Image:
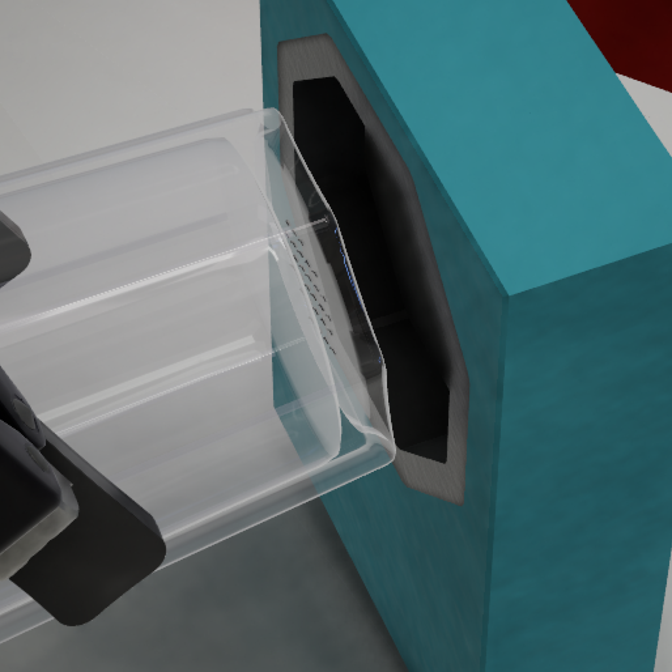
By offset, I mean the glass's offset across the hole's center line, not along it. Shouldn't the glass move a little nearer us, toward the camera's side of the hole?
Yes
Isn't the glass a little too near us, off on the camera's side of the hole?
No
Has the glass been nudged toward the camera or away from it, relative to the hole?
Away from it
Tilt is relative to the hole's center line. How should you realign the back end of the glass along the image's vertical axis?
Tilt it up
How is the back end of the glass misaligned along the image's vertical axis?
Tilted down
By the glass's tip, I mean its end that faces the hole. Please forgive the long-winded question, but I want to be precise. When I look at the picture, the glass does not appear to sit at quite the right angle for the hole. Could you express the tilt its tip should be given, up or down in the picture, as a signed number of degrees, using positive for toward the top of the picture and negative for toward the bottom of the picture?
-2°
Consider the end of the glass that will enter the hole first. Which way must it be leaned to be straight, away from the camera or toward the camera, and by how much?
Away from the camera, 5°
